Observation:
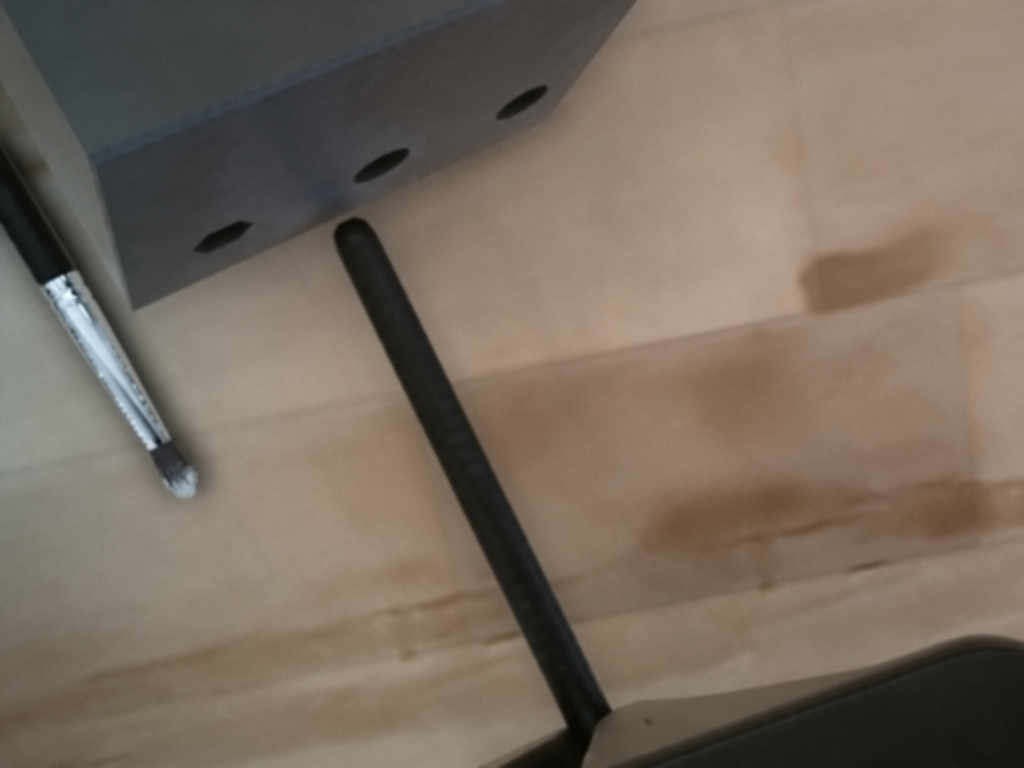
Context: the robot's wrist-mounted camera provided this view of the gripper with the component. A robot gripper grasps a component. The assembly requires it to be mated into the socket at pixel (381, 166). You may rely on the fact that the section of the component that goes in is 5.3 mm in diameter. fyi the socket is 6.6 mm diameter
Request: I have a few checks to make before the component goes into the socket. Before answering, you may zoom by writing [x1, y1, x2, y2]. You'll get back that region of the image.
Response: [190, 90, 570, 470]
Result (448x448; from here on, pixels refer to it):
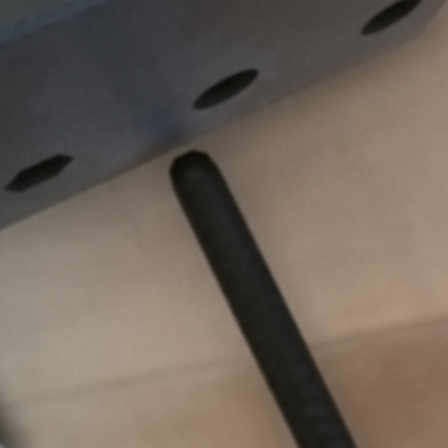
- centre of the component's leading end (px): (183, 153)
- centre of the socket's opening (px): (225, 89)
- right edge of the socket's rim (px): (259, 71)
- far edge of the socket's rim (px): (229, 98)
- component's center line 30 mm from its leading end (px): (321, 433)
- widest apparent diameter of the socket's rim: 75 px
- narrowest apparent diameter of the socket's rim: 20 px
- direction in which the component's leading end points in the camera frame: [-0.41, -0.88, -0.24]
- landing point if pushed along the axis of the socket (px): (174, 138)
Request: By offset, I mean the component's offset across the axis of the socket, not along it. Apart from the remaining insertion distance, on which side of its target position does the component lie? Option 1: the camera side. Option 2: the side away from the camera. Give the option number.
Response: 2
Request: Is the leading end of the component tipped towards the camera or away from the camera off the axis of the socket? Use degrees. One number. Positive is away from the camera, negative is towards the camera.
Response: -15
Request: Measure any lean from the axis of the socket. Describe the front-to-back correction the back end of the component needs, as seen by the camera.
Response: Leaning toward the camera
